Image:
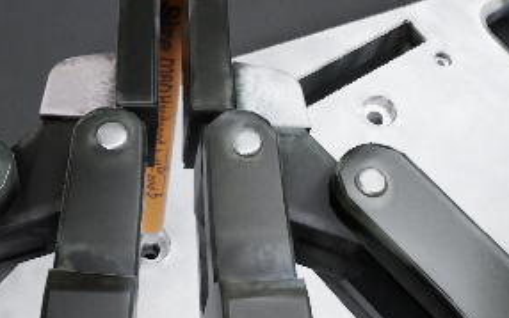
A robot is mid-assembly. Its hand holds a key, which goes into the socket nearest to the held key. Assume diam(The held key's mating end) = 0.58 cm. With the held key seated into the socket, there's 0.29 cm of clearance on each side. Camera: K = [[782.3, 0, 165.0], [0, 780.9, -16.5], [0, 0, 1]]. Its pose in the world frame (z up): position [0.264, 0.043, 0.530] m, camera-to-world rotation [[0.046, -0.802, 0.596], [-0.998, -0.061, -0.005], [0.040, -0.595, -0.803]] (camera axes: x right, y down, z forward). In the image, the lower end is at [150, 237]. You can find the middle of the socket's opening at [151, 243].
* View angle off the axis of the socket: 18°
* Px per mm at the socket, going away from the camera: 3.0
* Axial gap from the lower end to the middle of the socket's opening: 21.0 mm
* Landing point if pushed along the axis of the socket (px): [148, 258]
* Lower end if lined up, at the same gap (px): [152, 221]
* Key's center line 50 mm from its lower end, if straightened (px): [154, 172]
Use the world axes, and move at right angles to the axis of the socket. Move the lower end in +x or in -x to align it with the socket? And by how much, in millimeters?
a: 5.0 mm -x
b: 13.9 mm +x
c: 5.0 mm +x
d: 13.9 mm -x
c
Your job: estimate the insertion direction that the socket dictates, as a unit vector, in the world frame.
[0.00, 0.00, -1.00]
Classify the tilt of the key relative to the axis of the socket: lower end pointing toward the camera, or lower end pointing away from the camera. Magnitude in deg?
Toward, 5°
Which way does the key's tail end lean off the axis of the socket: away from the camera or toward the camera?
Away
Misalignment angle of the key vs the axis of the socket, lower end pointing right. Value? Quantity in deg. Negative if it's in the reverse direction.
0
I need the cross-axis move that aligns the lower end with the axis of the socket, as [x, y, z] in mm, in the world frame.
[5.0, -0.6, 0.0]
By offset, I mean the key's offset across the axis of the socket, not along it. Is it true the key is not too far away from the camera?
Yes
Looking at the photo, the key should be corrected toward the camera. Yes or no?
No
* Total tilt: 5°
